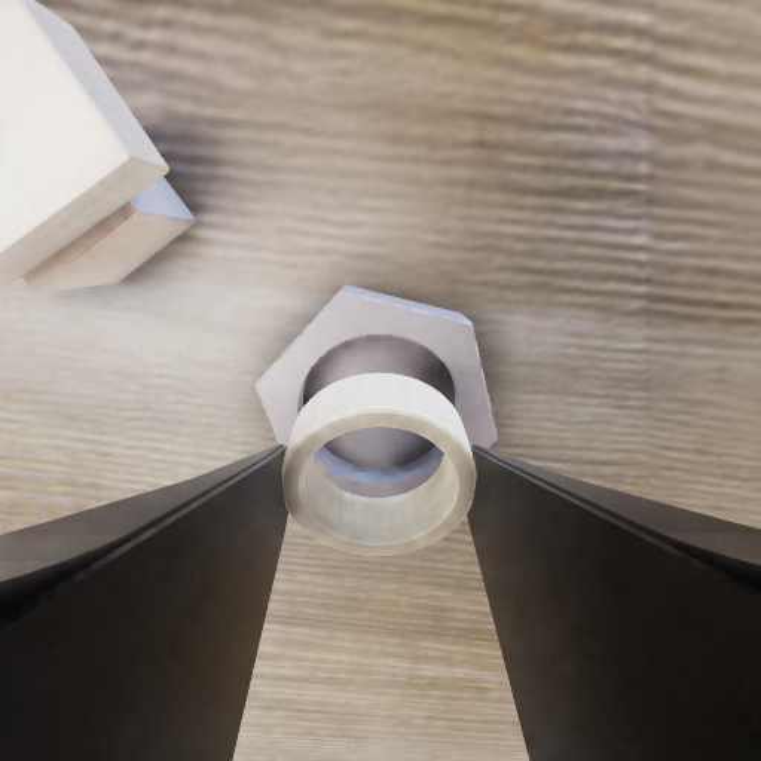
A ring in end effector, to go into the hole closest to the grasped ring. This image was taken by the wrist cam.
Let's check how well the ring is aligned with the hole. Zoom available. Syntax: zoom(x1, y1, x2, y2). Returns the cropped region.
zoom(200, 260, 540, 600)
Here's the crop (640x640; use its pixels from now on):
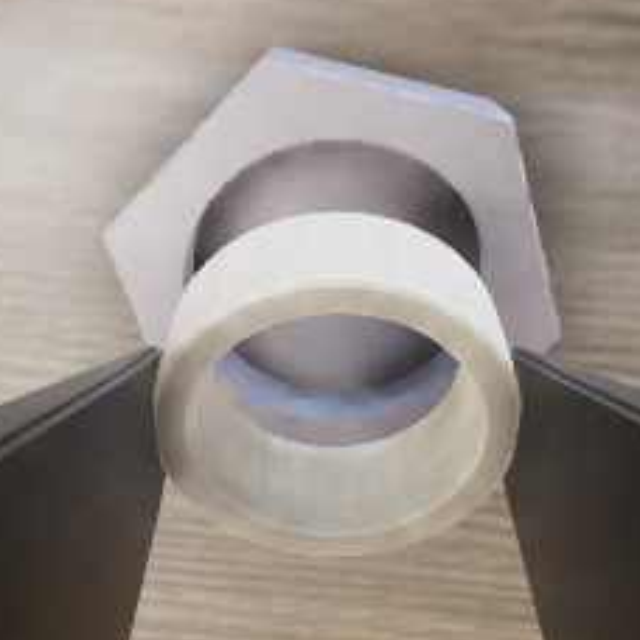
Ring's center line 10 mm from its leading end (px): (336, 406)
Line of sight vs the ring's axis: 38.2 degrees
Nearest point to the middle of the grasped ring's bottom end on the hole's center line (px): (337, 337)
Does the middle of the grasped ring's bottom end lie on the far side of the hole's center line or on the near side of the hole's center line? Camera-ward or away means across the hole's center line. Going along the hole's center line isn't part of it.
Far side
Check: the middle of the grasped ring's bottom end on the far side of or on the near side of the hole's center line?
Far side
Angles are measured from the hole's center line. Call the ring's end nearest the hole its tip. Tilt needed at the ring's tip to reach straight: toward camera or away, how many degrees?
Away, 11.0°
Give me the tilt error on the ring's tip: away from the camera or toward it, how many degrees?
Toward the camera, 11.0°
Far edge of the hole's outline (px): (337, 422)
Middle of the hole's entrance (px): (337, 288)
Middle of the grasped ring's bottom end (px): (335, 353)
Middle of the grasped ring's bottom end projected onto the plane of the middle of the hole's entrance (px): (335, 303)
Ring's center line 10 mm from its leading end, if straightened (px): (335, 393)
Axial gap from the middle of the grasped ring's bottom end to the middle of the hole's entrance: 16.4 mm
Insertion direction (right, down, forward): [0.00, -0.31, 0.95]
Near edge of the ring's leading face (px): (335, 209)
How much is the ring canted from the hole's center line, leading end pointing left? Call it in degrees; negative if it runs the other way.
+0.5
